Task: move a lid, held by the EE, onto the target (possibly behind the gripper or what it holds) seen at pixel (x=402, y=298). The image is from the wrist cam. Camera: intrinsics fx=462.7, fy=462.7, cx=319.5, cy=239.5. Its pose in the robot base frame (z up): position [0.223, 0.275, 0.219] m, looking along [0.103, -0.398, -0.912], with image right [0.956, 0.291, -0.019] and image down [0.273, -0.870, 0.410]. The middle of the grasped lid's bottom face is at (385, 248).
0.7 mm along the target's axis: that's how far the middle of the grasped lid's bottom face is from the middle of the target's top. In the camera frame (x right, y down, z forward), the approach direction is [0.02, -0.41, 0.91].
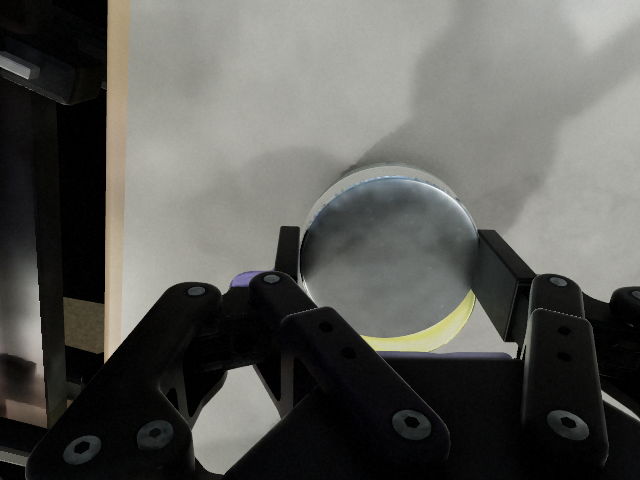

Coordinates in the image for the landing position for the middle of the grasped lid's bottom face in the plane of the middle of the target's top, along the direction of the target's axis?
(385, 248)
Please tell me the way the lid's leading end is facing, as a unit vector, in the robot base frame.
[-0.02, -0.01, -1.00]
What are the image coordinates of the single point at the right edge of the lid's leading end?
(470, 226)
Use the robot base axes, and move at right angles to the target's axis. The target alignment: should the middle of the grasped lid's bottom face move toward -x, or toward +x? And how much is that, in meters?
+x, 0.014 m
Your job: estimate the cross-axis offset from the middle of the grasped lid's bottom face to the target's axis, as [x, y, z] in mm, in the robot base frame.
[14.1, -18.8, 0.0]
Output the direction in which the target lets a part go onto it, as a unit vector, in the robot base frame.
[0.00, 0.00, -1.00]
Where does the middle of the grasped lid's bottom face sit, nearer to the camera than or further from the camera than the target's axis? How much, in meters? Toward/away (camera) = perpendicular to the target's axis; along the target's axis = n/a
nearer, 0.023 m
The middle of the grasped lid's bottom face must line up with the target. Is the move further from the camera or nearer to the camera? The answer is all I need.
further
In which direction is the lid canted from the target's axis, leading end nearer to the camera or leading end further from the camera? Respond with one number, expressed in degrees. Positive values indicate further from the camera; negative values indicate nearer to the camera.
0
